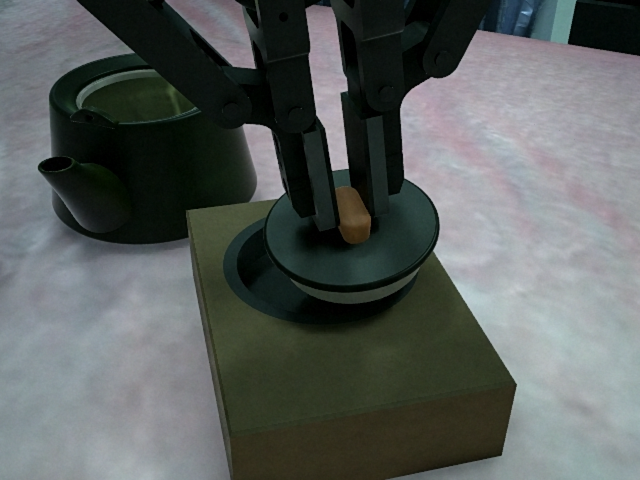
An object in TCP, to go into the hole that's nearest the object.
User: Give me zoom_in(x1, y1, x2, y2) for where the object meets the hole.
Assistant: zoom_in(200, 90, 590, 480)
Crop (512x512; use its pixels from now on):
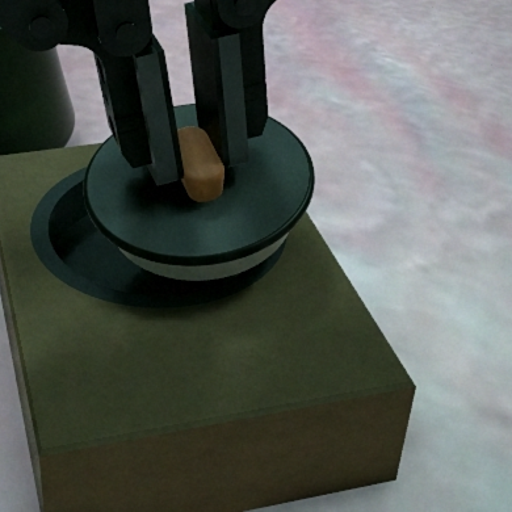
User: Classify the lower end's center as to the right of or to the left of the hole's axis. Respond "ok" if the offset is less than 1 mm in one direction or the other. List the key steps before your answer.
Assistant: Lower end at (200, 212), hole at (158, 223)
Gap along the axis ≈ 6.8 mm
Pushed straight in, it lands at (200, 232)
Its miss has a component of 41.6 px to the right
Scale that way ≈ 3.71 px/mm
Offset = 41.6 / 3.71 = 11.2 mm
So: Right
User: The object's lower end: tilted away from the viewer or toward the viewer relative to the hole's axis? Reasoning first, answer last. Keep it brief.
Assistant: If it were straight, the object would be seen about 54° from end-on
It's seen about 45° from end-on
Its tail end leans 54 - 45 = 9° toward the viewer, so its lower end points away from the viewer
So: Away
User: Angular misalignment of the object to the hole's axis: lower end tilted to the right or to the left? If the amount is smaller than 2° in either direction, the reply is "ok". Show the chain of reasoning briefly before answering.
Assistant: Lower end at (200, 212)
20 mm back along its center line: (195, 155)
If it were straight, that would be at (203, 148)
The difference has a component of 7.6 px to the left
At about 3.98 px/mm, that's 7.6 / 3.98 = 1.9 mm
Its tail end leans asin(1.9 / 20) = 5° that way, so its lower end points to the right
So: Right
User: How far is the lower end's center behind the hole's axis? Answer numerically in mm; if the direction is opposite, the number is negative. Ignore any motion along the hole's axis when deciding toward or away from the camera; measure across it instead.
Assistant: -4.0
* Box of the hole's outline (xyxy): [48, 162, 269, 295]
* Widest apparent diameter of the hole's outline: 221 px
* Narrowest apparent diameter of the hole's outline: 132 px
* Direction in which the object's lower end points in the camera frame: [0.09, 0.72, 0.69]
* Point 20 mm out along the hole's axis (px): (159, 161)
